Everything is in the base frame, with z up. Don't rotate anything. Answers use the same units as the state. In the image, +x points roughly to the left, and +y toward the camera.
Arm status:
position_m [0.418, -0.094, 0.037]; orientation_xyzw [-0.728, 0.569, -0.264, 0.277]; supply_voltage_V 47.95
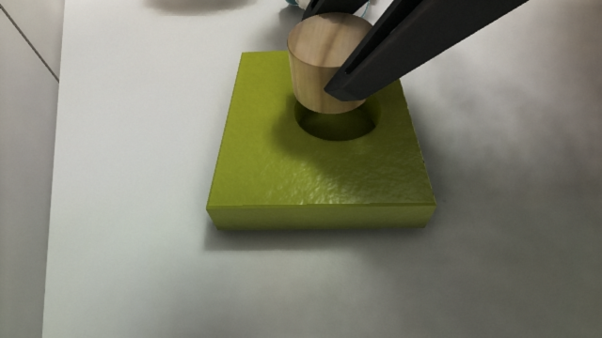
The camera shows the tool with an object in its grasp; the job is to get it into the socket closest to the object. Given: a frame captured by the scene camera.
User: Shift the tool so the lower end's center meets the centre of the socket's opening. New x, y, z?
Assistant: [0.416, -0.090, 0.028]
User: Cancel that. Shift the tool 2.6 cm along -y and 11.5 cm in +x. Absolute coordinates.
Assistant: [0.533, -0.120, 0.037]
